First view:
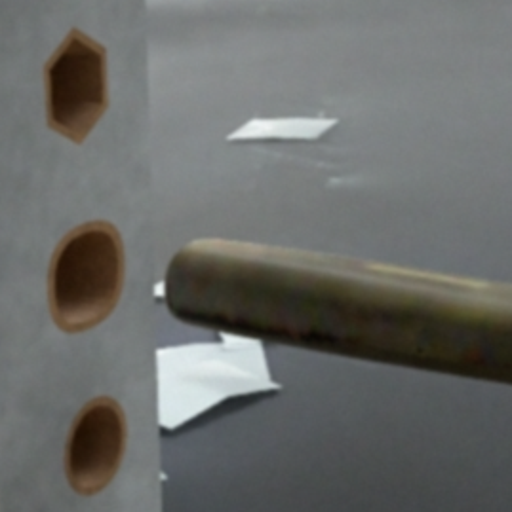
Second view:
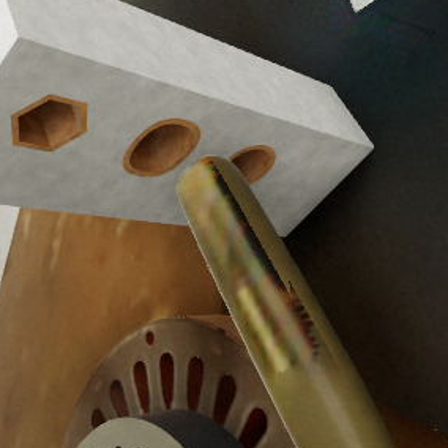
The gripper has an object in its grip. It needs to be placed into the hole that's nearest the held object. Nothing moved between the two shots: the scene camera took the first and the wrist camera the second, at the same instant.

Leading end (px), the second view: (201, 170)

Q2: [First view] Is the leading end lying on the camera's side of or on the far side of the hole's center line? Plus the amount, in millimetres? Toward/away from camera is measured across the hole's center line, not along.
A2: Far side, 5.7 mm
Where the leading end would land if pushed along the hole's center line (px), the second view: (180, 129)
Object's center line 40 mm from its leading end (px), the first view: (466, 326)
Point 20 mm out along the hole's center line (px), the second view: (197, 226)
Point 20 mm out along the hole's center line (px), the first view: (211, 296)

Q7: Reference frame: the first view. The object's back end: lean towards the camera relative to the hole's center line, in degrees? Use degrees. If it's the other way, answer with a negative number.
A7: -0.8
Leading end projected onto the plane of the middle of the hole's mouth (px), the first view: (113, 268)
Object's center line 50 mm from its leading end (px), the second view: (329, 416)
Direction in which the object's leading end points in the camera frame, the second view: [-0.46, -0.69, 0.56]
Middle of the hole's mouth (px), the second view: (162, 148)
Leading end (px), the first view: (181, 278)

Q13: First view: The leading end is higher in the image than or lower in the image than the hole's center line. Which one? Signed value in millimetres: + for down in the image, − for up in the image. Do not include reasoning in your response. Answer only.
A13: -1.6

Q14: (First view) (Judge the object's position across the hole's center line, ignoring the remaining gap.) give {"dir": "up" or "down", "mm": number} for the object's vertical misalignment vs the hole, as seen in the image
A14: {"dir": "up", "mm": 1.6}
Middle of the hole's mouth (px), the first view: (87, 276)
